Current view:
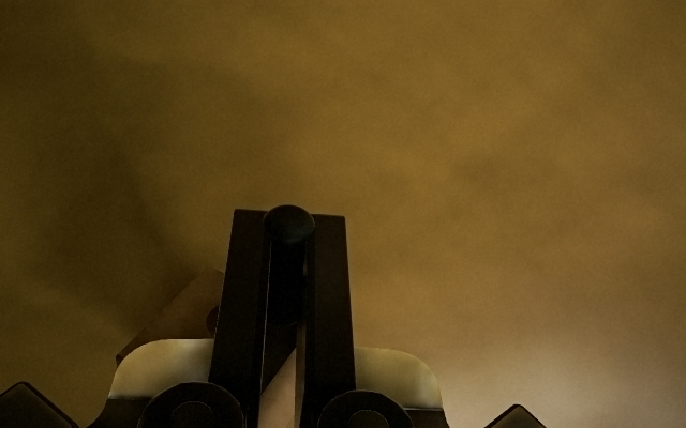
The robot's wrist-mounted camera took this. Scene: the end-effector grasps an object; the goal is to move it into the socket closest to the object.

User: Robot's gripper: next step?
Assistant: Tilt the object's rear end 3° to the far side, pivoting on its leading end. Move the object 8.9 mm left and 1.5 mm to the near side. Then push it straight in.
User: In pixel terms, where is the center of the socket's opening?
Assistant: (232, 321)
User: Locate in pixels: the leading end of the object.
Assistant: (280, 312)
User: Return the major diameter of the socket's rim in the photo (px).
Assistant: 53 px
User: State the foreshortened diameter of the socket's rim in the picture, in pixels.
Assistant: 39 px
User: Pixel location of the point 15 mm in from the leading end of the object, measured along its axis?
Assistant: (285, 257)
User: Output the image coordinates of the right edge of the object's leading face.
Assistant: (303, 313)
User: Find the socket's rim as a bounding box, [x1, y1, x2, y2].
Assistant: [205, 302, 258, 341]
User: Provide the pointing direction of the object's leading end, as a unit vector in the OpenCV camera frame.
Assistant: [-0.13, 0.75, 0.65]
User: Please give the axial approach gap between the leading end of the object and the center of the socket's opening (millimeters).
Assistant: 1.3 mm
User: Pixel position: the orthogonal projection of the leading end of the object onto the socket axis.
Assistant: (232, 316)
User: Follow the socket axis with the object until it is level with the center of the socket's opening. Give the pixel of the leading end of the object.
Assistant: (279, 317)
